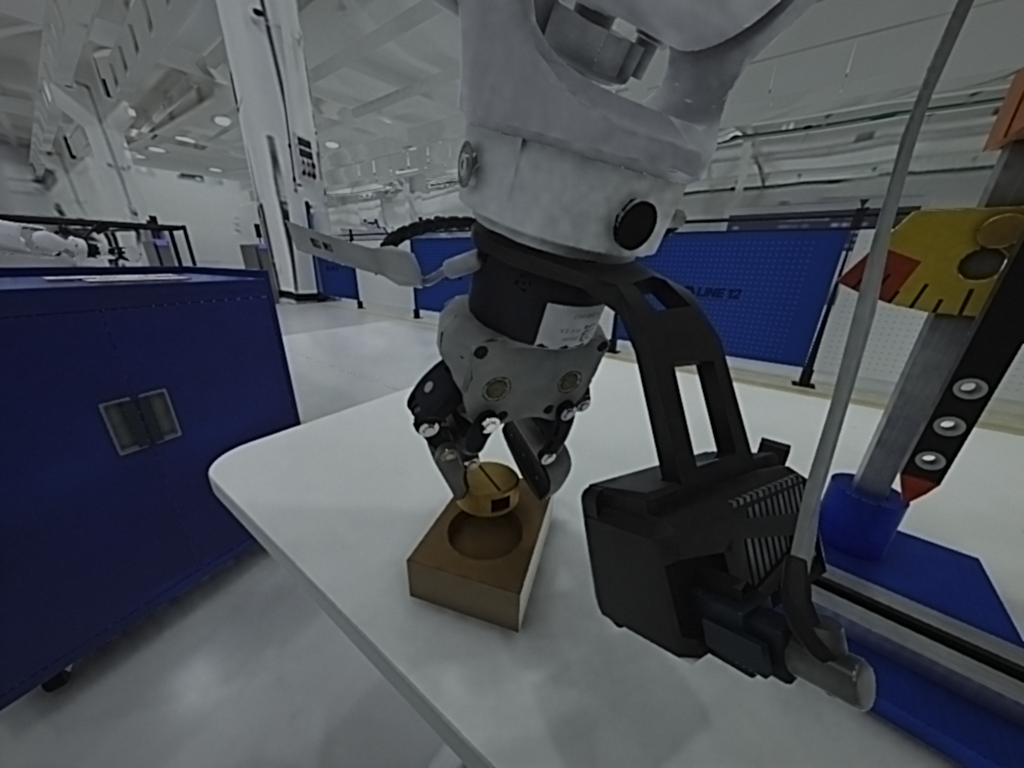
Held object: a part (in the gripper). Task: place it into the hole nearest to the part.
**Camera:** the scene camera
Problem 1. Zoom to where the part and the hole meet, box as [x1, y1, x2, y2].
[400, 440, 560, 600]
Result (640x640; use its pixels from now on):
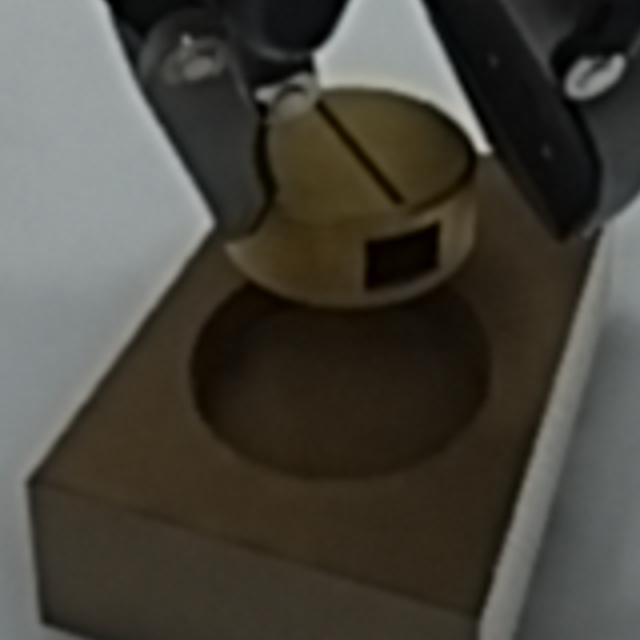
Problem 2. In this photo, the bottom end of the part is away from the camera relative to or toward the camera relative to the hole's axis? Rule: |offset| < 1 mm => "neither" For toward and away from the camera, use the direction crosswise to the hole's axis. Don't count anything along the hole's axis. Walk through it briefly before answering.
Bottom at [349, 231], hole at [342, 356]
Gap along the axis ≈ 8.7 mm
Pushed straight in, it lands at [349, 275]
Its miss has a component of 80.8 px away from the camera
Scale that way ≈ 4.52 px/mm
Offset = 80.8 / 4.52 = 17.9 mm
Final answer: away
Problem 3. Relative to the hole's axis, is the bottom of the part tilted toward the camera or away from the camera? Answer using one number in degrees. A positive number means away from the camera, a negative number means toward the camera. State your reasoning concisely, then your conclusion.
If it were straight, the part would be seen about 51° from end-on
It's seen about 55° from end-on
Its rear end leans 55 - 51 = 4° away from the camera, so its bottom points toward the camera
Final answer: -4
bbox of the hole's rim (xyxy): [189, 254, 493, 481]
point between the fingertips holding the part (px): [339, 187]
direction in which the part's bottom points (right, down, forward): [-0.04, 0.96, 0.28]
